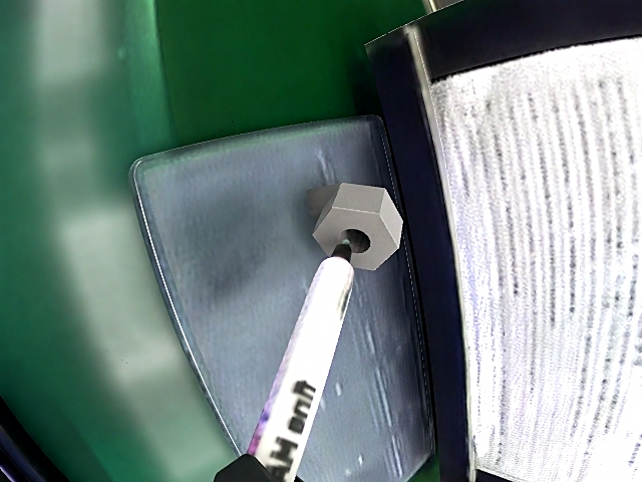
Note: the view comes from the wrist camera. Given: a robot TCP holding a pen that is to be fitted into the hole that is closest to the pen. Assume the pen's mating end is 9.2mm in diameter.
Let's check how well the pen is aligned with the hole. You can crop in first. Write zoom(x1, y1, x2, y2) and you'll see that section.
zoom(290, 200, 400, 310)
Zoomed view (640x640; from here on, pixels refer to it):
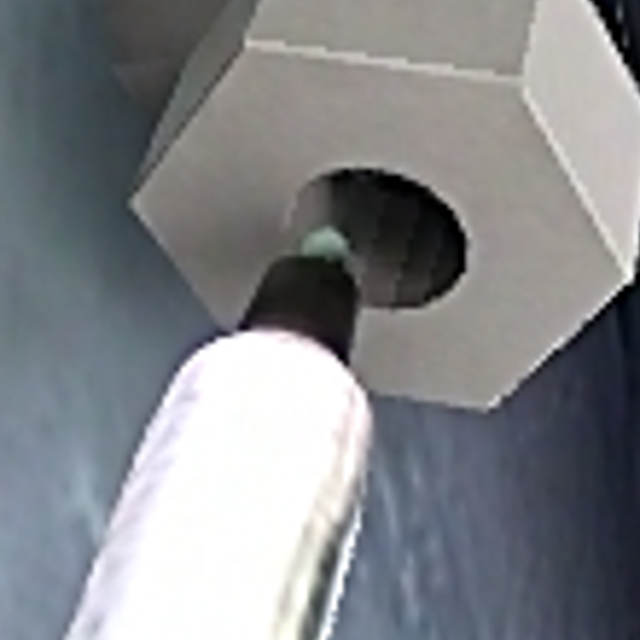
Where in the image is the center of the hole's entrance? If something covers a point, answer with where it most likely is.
(374, 241)
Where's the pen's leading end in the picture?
(329, 236)
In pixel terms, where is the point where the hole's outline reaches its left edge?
(282, 212)
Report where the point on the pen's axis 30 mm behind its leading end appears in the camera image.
(236, 523)
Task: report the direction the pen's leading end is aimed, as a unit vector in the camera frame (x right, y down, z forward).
[0.27, -0.67, 0.70]
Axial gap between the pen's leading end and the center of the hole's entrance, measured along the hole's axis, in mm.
0.1 mm
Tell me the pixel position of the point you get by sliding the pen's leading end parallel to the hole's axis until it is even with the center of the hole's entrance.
(329, 234)
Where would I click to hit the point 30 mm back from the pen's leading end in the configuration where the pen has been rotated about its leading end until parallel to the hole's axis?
(234, 523)
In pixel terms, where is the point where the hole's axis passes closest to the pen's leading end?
(374, 242)
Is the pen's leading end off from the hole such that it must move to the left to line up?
No
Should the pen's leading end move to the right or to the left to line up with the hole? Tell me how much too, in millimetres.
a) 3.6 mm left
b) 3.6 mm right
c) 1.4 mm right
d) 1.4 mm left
b
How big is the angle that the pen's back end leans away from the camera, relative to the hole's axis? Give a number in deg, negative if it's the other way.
0
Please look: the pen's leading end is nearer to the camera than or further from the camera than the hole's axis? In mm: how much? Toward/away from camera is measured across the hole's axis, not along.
Further, 0.8 mm
